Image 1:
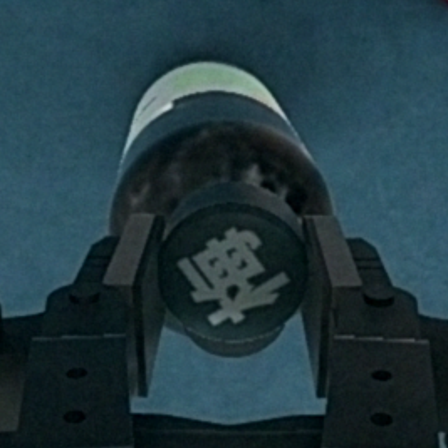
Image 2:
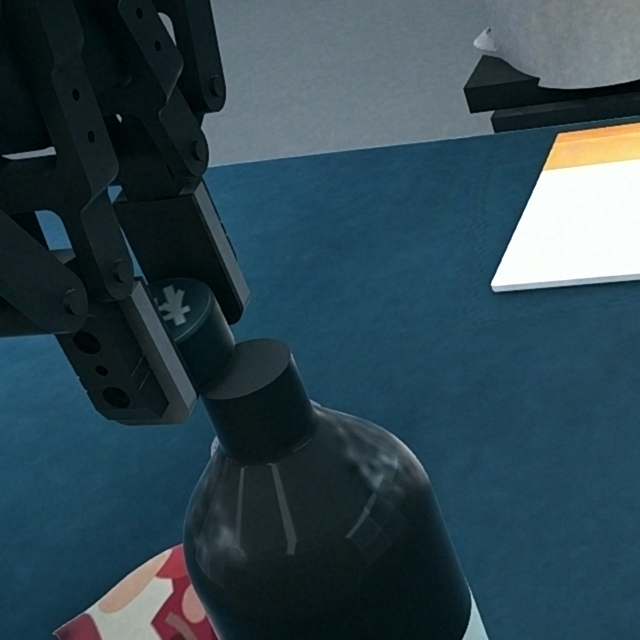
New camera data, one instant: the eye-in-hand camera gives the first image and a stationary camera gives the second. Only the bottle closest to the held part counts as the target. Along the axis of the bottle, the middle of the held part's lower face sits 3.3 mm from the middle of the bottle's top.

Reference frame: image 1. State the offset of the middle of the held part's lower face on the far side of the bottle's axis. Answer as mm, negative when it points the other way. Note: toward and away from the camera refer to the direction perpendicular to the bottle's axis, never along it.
-16.4
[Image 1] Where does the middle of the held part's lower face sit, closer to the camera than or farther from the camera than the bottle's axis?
closer
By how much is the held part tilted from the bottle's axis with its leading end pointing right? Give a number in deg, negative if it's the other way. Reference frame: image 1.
5
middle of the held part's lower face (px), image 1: [233, 248]
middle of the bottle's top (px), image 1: [234, 311]
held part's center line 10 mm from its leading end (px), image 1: [233, 267]
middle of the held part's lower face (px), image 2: [176, 362]
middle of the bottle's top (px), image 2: [242, 368]
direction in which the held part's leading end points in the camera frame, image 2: [0.32, 0.77, 0.56]
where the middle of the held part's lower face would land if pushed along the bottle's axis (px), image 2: [181, 373]
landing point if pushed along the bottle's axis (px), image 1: [232, 242]
